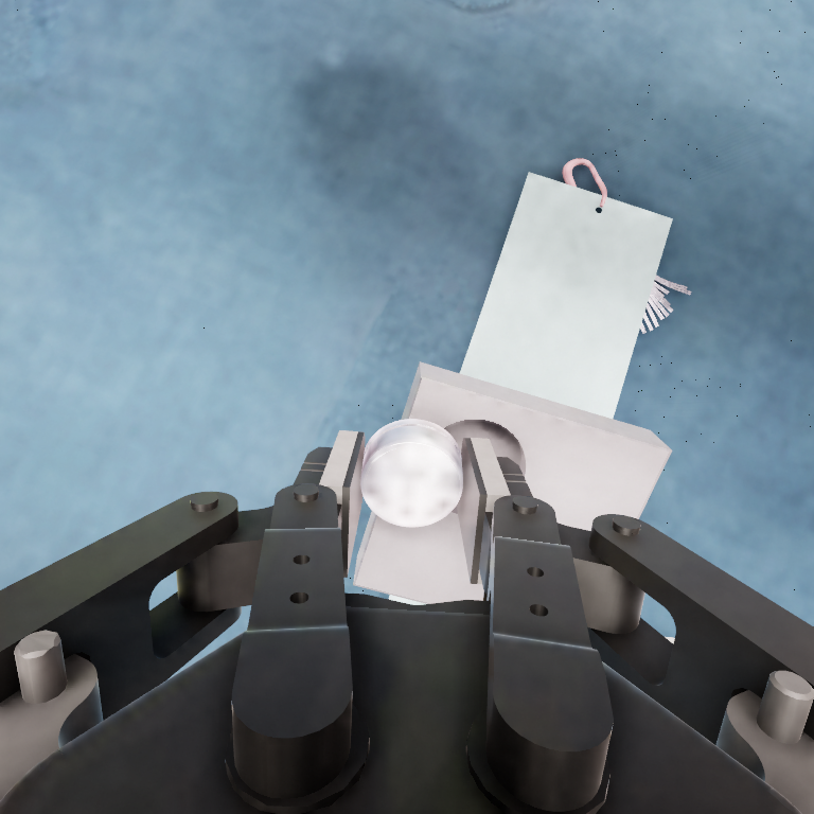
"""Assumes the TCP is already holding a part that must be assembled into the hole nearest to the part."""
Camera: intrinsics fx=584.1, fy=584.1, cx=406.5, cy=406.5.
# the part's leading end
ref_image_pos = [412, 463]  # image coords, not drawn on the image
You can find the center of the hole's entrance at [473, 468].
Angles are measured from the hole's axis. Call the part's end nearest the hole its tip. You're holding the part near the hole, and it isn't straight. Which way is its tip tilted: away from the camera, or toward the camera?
toward
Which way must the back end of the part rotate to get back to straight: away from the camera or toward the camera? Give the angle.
Toward the camera, 5°
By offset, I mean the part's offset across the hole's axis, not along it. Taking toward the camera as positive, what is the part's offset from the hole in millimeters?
6.1 mm
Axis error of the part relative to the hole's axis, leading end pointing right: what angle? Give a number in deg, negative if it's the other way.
2
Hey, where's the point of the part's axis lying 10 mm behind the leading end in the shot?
[411, 482]
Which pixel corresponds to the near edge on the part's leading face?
[404, 418]
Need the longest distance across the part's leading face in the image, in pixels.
100 px
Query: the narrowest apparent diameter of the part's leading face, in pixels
86 px
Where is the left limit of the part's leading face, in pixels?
[363, 469]
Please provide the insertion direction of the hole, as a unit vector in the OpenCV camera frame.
[0.00, -0.32, 0.95]
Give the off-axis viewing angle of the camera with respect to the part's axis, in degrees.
30°
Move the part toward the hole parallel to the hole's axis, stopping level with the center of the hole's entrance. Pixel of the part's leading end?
[412, 457]
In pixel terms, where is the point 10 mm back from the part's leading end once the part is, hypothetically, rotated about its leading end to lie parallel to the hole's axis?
[412, 479]
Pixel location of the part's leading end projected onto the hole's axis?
[474, 475]
